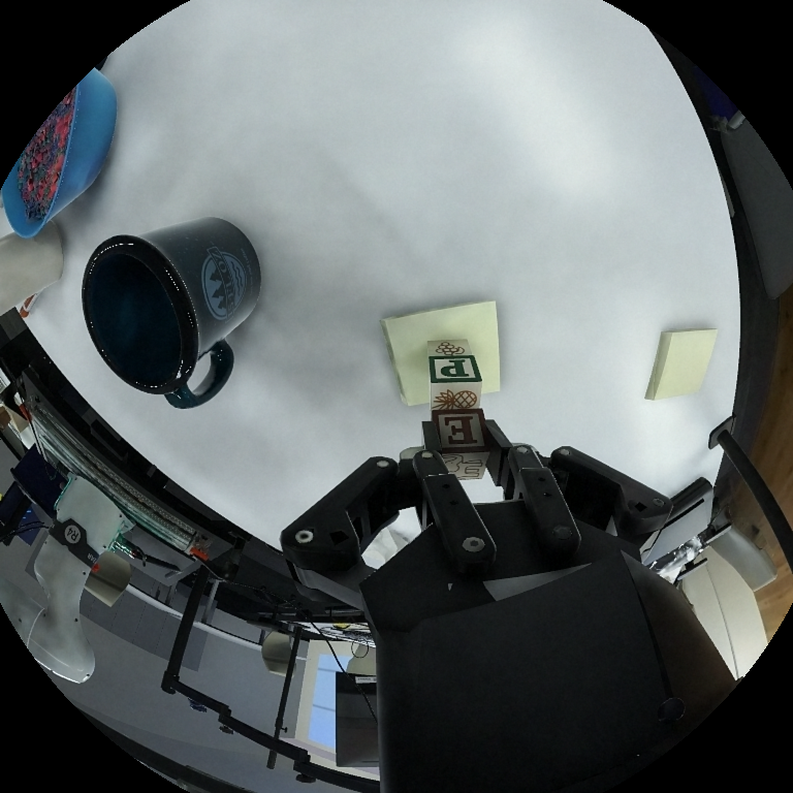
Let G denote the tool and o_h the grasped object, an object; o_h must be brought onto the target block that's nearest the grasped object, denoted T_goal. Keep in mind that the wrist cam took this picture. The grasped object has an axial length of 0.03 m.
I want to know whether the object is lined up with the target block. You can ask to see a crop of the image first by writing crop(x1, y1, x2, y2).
crop(380, 350, 520, 490)
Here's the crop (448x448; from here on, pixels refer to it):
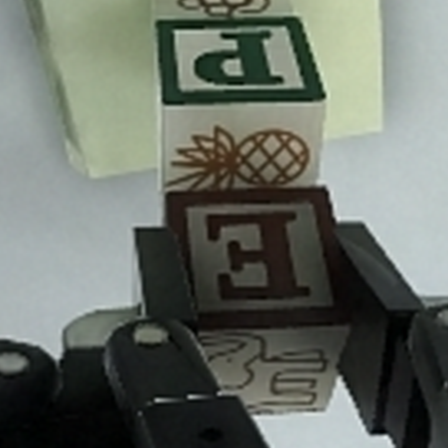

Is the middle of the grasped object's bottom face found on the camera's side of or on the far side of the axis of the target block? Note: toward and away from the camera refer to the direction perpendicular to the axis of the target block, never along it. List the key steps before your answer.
Leading end at [239, 239], target block at [241, 166]
Gap along the axis ≈ 5.3 mm
Pushed straight on, it lands at [237, 221]
Its miss has a component of 53.4 px away from the camera
Scale that way ≈ 4.1 px/mm
Offset = 53.4 / 4.1 = 13.0 mm
Final answer: far side

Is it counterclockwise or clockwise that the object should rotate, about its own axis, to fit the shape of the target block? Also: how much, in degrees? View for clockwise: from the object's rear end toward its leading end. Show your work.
Across its leading end, its midline runs from [161, 242] to [316, 236]
Matched to the target block, that would run from [161, 243] to [316, 235]
So it's rolled about 1° clockwise
Final answer: 1° counterclockwise

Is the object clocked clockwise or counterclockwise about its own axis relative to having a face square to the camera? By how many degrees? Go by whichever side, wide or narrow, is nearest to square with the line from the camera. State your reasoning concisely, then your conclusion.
Across its leading end, its midline runs from [161, 242] to [316, 236]
Square to the camera, that would run from [162, 251] to [317, 227]
So it's rolled about 11° clockwise
Final answer: 11° clockwise

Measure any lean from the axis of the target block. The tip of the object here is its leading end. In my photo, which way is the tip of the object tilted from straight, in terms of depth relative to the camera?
Toward the camera

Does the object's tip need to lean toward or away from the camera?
It needs to lean away from the camera.

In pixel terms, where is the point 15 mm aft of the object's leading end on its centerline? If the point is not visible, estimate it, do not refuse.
[249, 305]

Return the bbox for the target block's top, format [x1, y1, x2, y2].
[160, 96, 328, 229]

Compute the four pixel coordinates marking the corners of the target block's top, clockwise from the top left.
[160, 101], [328, 96], [313, 225], [161, 229]

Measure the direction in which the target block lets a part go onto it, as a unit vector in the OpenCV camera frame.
[0.05, -0.60, 0.80]

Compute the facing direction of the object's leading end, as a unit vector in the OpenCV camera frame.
[0.01, -0.72, 0.70]
